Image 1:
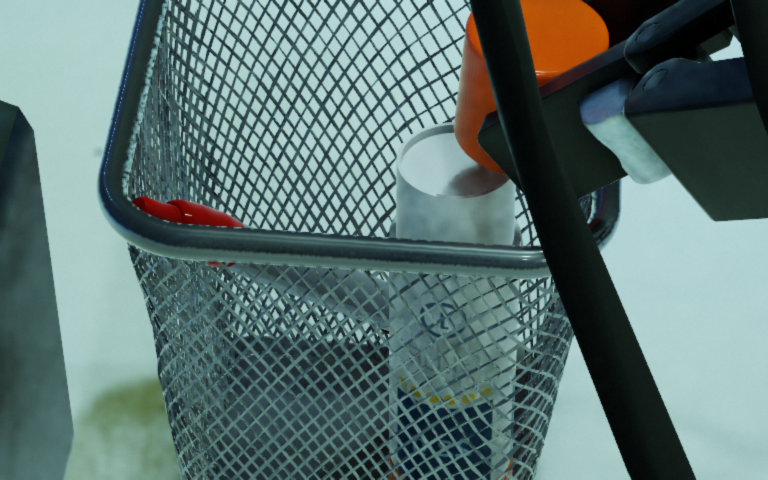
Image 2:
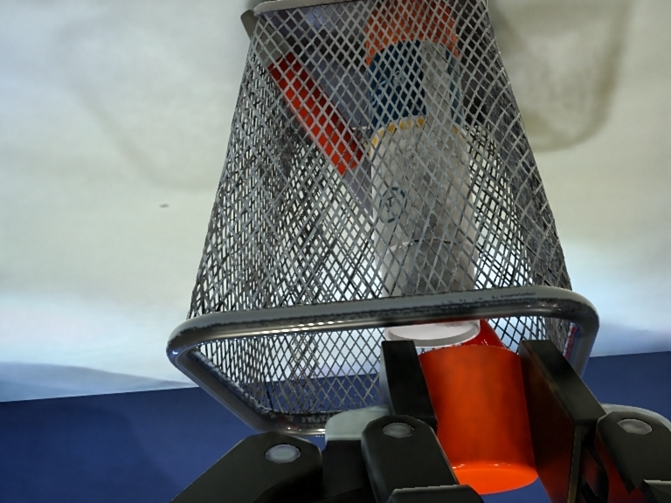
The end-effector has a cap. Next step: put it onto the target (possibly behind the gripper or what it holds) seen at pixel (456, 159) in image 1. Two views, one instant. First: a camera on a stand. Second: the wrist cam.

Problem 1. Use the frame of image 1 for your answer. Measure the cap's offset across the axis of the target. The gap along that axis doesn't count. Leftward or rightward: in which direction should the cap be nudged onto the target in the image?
Leftward

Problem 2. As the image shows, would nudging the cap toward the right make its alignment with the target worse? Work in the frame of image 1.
Yes

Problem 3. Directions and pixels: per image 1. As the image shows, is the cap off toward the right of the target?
Yes

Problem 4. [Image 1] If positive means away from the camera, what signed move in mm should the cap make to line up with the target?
+6.9 mm

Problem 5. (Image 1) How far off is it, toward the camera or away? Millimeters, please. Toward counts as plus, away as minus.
+6.9 mm

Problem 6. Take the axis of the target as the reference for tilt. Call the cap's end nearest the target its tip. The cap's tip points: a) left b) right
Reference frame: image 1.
a

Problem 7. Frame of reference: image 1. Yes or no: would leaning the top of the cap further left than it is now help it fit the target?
yes
